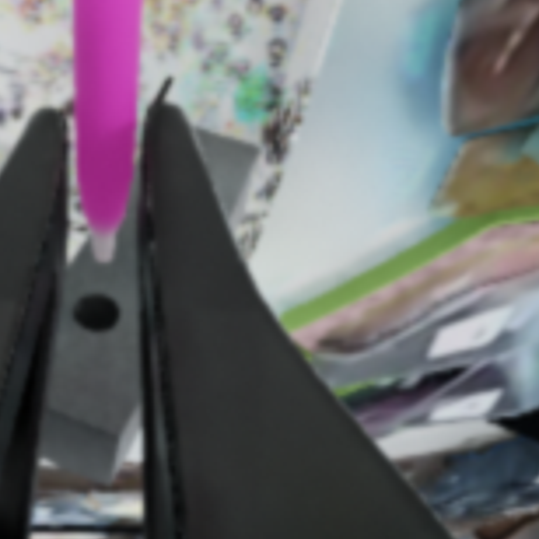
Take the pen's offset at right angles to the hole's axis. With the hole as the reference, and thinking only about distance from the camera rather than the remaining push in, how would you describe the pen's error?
Further from the camera than the target
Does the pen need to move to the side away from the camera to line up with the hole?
No
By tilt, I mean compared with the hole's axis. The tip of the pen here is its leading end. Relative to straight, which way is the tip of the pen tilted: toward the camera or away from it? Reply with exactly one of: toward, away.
away
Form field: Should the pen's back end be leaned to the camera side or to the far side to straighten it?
The back end should be leaned 6° to the far side.
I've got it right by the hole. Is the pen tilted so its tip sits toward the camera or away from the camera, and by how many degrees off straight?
Tip away from the camera, 6°
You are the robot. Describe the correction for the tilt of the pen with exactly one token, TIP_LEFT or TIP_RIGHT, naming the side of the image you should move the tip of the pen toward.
TIP_LEFT
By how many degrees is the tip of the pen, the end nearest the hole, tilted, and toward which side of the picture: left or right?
3° to the right
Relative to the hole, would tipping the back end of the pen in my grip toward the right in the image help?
Yes
